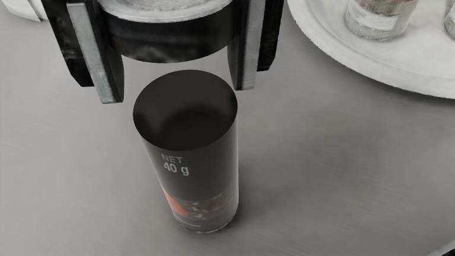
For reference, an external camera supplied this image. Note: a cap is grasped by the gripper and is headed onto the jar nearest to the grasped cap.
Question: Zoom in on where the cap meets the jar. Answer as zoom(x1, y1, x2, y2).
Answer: zoom(80, 0, 320, 240)
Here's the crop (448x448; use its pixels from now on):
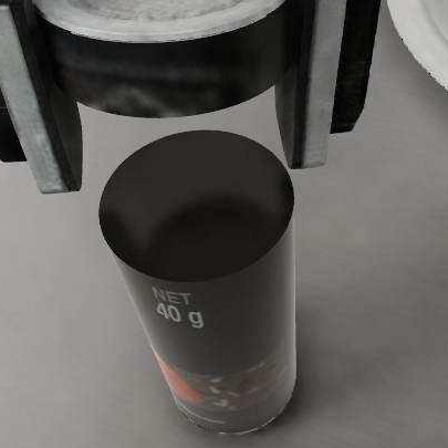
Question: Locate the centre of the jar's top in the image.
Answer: [196, 199]
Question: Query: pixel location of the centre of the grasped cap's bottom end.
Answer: [174, 51]
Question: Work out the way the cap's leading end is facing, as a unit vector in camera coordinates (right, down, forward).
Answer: [0.01, 0.72, 0.70]
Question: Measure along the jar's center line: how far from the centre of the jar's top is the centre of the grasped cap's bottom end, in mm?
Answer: 33.0 mm
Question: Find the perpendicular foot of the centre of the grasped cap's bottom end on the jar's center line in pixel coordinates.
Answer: [169, 71]
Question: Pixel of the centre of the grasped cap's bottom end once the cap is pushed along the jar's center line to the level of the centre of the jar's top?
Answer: [199, 180]
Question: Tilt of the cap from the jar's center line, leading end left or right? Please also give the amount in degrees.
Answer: 4° left
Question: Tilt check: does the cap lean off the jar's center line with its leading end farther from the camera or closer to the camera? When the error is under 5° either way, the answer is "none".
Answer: closer
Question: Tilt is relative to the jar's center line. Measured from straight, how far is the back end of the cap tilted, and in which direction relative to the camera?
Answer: 10°, away from the camera
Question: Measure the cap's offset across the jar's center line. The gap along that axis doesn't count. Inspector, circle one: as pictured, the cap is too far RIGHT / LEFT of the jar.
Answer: Right
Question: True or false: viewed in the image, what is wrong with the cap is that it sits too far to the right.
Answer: True
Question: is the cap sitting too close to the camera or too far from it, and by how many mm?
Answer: too far from the camera, 5.0 mm
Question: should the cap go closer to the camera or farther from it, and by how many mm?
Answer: closer to the camera, 5.0 mm
